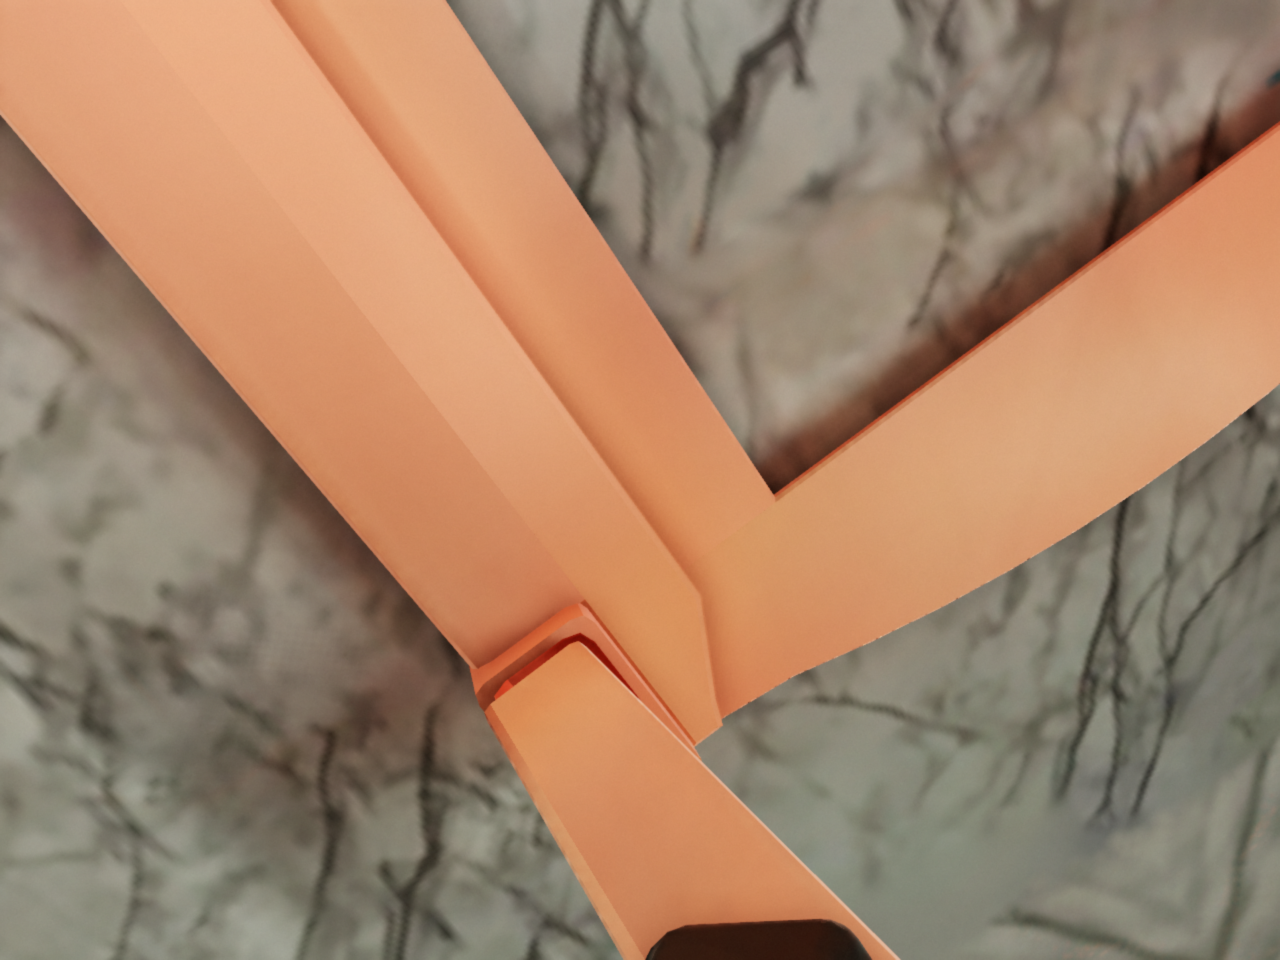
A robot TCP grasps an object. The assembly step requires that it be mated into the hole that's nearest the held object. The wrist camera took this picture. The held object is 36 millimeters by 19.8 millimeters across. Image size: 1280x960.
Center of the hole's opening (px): (594, 733)
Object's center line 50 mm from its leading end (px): (701, 901)
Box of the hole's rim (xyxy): [484, 623, 696, 836]
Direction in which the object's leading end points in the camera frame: [-0.32, -0.14, 0.94]
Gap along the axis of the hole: 9.0 mm
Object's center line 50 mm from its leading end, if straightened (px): (666, 953)
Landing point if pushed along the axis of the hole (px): (579, 729)
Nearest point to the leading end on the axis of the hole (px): (604, 759)
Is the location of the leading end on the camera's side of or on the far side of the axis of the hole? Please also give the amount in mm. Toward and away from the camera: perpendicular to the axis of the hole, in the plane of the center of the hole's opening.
Camera's side, 1.9 mm
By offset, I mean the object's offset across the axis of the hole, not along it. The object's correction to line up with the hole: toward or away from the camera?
Away
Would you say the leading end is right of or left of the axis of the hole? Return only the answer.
Left
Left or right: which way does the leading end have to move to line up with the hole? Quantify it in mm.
Right, 2.1 mm
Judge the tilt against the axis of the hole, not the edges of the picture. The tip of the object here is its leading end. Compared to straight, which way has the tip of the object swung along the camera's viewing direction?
Away from the camera
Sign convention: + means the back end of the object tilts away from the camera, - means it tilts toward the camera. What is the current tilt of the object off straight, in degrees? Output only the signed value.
-5
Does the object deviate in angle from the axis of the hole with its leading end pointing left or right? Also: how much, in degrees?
Left, 7°
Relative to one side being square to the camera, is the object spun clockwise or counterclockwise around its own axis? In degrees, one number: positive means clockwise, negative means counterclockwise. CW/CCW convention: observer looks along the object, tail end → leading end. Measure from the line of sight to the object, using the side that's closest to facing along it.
1
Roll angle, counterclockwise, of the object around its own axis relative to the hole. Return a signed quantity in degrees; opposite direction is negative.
-3
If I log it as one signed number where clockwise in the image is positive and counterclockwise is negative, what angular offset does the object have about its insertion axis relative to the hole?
3°
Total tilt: 9°
